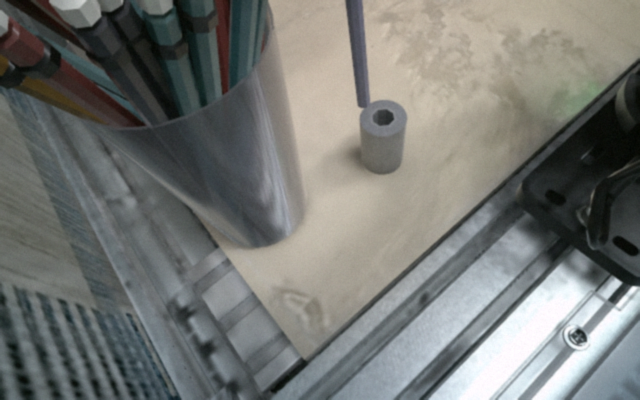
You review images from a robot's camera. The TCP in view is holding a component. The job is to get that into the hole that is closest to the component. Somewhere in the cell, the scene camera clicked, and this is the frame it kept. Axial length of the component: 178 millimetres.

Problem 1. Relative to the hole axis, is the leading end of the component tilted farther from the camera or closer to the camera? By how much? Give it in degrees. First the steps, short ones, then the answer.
If it were straight, the component would be seen about 42° from end-on
It's seen about 45° from end-on
Its rear end leans 45 - 42 = 3° farther from the camera, so its leading end points closer to the camera
=> Closer, 3 deg
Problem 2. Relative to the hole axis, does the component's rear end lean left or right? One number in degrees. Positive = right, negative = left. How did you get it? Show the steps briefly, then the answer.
Leading end at [363, 104]
50 mm back along its center line: [355, 16]
If it were straight, that would be at [360, 19]
The difference has a component of 5.5 px left
At about 2.44 px/mm, that's 5.5 / 2.44 = 2.3 mm
Its rear end leans asin(2.3 / 50) = 3° that way, so its leading end points right
=> -3
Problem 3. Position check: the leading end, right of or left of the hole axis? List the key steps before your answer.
Leading end at [363, 104], hole at [383, 117]
Gap along the axis ≈ 15.8 mm
Pushed straight in, it lands at [364, 123]
Its miss has a component of 18.6 px left
Scale that way ≈ 1.78 px/mm
Offset = 18.6 / 1.78 = 10.4 mm
=> Left
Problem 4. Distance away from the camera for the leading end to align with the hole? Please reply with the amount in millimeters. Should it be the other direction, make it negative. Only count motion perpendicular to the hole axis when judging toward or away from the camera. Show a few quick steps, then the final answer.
Leading end at [363, 104], hole at [383, 117]
Gap along the axis ≈ 15.8 mm
Pushed straight in, it lands at [364, 123]
Its miss has a component of 5.6 px closer to the camera
Scale that way ≈ 1.38 px/mm
Offset = 5.6 / 1.38 = 4.1 mm
=> 4.1
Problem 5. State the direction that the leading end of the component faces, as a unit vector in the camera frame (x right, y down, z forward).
[0.17, 0.51, 0.84]
